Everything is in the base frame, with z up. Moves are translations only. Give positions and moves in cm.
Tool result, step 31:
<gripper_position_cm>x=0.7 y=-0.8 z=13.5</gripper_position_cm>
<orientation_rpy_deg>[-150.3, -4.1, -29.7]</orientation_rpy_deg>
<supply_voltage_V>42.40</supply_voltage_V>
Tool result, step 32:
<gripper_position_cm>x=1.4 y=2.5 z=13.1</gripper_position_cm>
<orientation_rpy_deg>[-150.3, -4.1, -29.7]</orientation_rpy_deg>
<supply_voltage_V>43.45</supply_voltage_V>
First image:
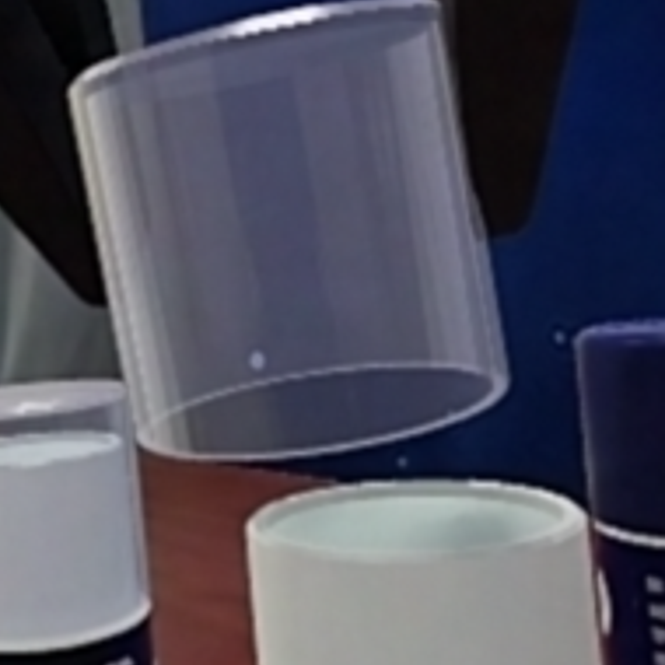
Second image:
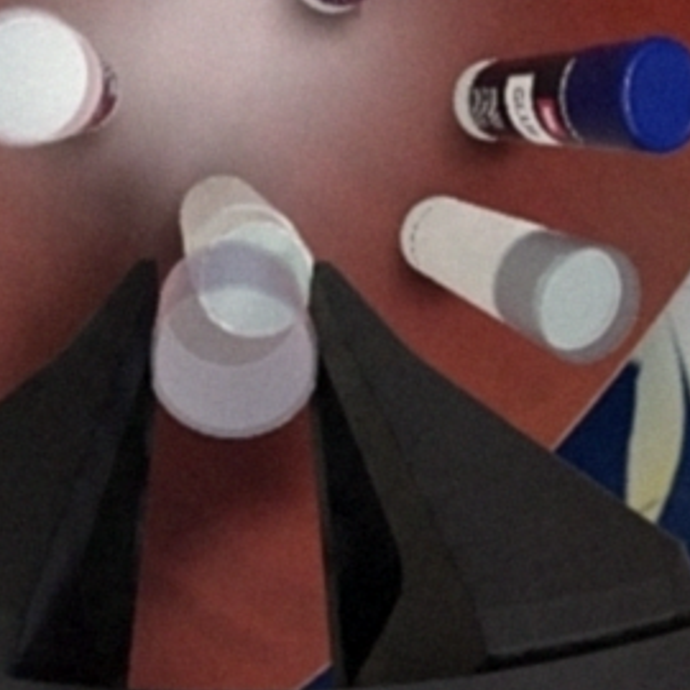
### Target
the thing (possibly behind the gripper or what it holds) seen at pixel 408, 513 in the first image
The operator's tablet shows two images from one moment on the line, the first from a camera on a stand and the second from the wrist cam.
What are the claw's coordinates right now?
x=1.4 y=2.5 z=13.1
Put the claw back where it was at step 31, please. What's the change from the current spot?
x=-0.7 y=-3.3 z=0.4
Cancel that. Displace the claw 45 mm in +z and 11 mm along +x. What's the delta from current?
x=1.1 y=0.0 z=4.5
